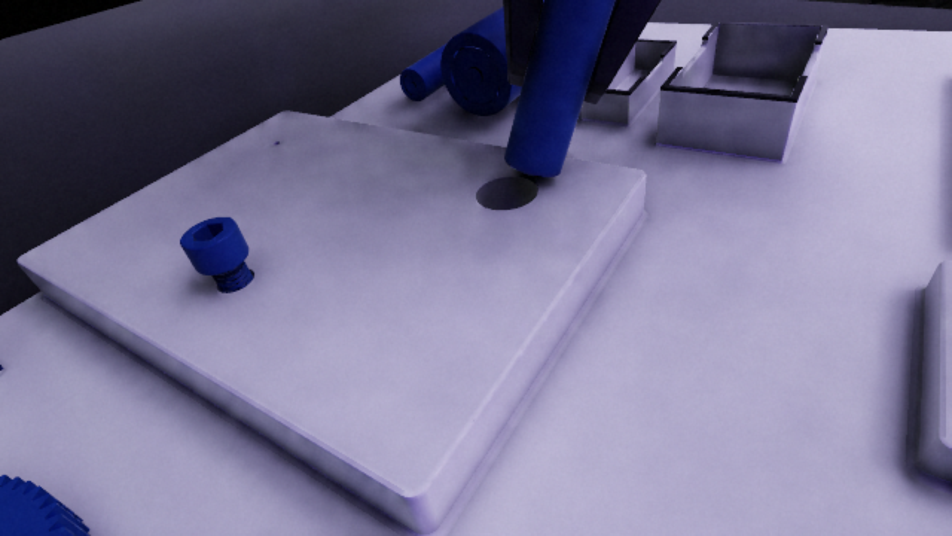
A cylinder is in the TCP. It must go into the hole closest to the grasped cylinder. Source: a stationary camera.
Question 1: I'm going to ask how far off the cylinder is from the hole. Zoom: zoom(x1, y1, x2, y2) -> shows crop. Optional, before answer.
zoom(340, 0, 700, 360)
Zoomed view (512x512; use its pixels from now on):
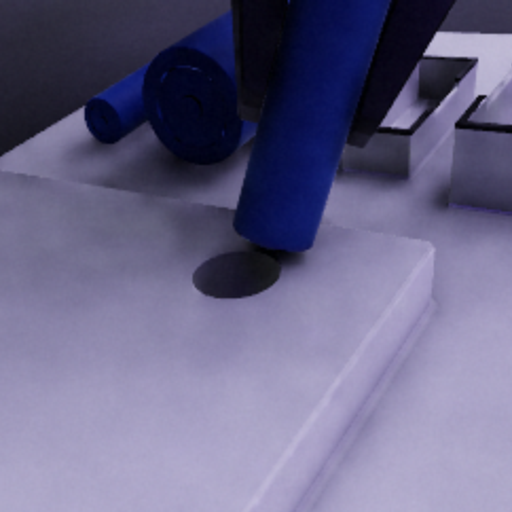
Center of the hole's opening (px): (236,273)
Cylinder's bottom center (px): (272,235)
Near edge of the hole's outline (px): (237,297)
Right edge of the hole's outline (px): (280,268)
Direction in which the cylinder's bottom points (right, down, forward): [-0.21, 0.83, 0.51]
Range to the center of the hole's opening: 14.7 cm
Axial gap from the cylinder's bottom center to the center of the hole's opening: 3.7 mm
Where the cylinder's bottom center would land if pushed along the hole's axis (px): (273,252)
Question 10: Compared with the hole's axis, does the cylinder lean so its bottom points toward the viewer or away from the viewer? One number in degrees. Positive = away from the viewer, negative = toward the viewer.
-9
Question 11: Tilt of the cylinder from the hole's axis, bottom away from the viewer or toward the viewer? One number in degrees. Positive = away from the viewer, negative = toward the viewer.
-9
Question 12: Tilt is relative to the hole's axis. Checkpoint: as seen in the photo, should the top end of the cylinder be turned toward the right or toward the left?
left
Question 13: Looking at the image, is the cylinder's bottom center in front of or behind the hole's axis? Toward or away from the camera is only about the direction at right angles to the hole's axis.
Behind
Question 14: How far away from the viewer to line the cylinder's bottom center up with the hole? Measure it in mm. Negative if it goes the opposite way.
-6.2
